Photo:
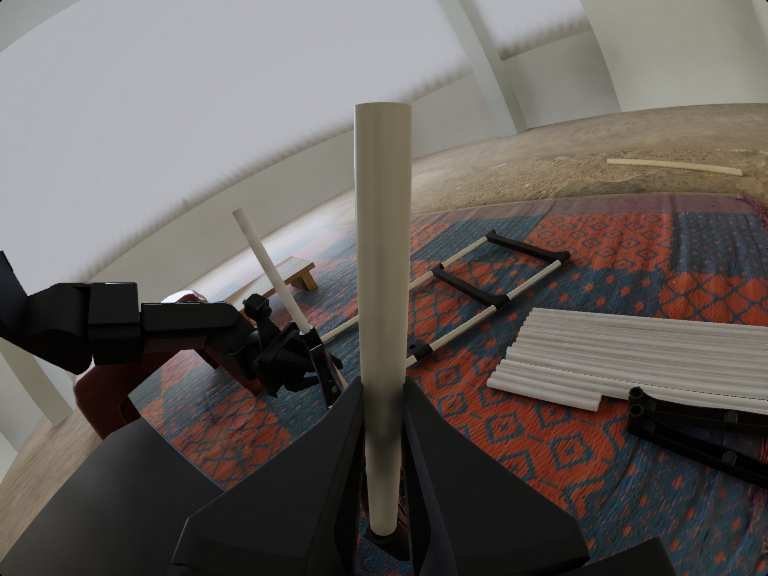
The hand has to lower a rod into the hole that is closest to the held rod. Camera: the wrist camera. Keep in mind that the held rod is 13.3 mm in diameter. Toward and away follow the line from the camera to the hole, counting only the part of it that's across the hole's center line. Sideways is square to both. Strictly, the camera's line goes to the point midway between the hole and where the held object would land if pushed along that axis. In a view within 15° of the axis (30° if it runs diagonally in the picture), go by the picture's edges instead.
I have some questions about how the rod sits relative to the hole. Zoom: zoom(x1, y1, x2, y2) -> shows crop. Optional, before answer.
zoom(290, 410, 440, 560)
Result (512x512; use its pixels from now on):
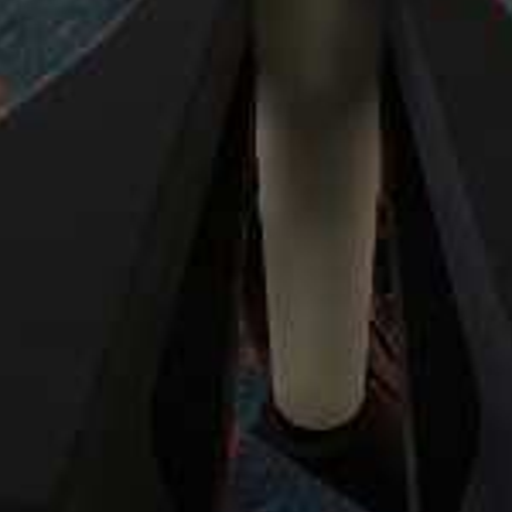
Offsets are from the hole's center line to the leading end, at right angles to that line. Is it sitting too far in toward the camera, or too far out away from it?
Too far in toward the camera
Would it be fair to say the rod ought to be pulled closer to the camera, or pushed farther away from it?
pushed
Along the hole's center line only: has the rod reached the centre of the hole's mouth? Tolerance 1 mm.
no
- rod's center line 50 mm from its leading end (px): (318, 218)
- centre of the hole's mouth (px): (316, 405)
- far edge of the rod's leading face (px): (290, 363)
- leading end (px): (319, 391)
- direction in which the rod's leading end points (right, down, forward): [0.00, 0.92, 0.40]
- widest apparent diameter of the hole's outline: 84 px
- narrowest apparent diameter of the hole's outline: 69 px
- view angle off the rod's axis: 25°
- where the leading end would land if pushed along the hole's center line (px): (336, 406)
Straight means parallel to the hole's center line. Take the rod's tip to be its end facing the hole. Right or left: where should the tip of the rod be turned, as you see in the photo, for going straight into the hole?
right
